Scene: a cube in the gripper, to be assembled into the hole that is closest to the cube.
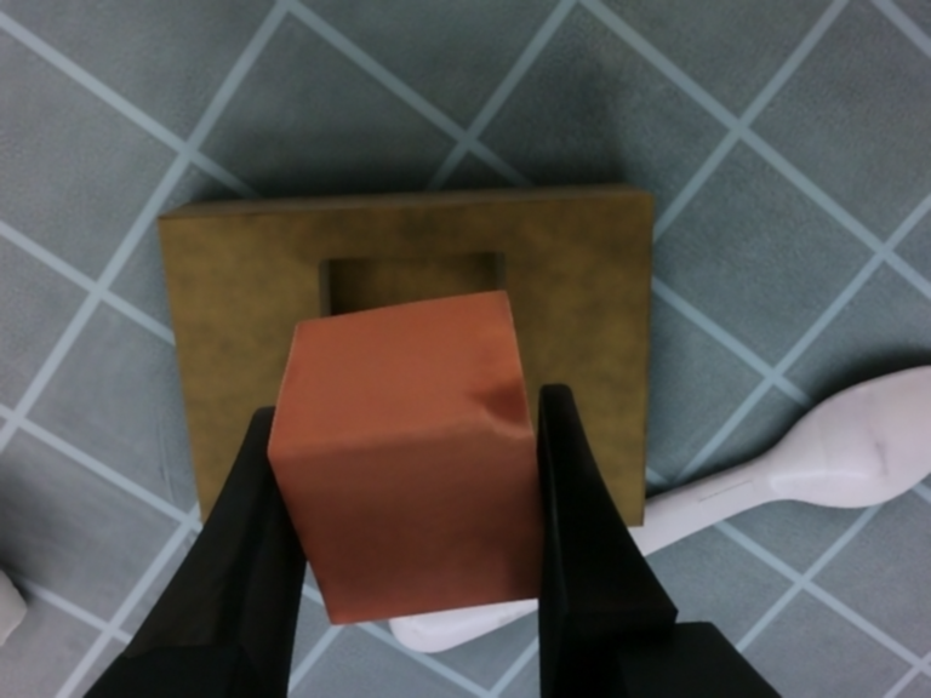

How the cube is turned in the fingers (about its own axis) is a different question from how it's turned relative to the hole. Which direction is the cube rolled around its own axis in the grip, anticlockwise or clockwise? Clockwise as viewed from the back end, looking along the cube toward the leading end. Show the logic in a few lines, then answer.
Across its leading end, its midline runs from (314, 403) to (517, 375)
Square in the fingers, that would run from (312, 394) to (517, 384)
So it's rolled about 7° anticlockwise
=> Anticlockwise

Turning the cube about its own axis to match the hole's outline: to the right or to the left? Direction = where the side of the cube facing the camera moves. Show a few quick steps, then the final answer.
Across its leading end, its midline runs from (314, 403) to (517, 375)
Matched to the hole, that would run from (312, 394) to (517, 384)
So it's rolled about 7° to the left
=> Right

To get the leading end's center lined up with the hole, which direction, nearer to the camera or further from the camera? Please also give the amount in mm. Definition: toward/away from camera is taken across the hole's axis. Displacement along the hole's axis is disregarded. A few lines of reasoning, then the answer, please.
Leading end at (415, 389), hole at (414, 345)
Gap along the axis ≈ 26.6 mm
Pushed straight in, it lands at (415, 345)
Its miss has a component of 0.8 px further from the camera
Scale that way ≈ 4.62 px/mm
Offset = 0.8 / 4.62 = 0.2 mm
=> Nearer, 0.2 mm

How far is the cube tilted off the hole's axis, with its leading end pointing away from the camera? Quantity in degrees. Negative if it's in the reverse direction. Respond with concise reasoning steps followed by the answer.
If it were straight, the cube would be seen about 20° from end-on
It's seen about 35° from end-on
Its back end leans 35 - 20 = 15° further from the camera, so its leading end points nearer to the camera
=> -15

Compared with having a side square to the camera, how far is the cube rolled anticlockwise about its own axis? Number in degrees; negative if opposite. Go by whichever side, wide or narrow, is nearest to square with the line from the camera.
10

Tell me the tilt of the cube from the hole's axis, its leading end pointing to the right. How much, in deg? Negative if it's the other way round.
0

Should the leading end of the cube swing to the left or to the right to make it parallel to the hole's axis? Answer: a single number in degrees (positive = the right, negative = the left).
0

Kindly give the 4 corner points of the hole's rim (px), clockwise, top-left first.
(312, 259), (505, 250), (509, 424), (328, 434)

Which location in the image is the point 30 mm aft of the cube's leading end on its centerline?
(415, 508)

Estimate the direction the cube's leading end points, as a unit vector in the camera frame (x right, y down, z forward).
[-0.05, -0.54, 0.84]

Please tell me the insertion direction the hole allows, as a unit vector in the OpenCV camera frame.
[-0.06, -0.29, 0.95]

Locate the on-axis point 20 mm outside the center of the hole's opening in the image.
(415, 376)
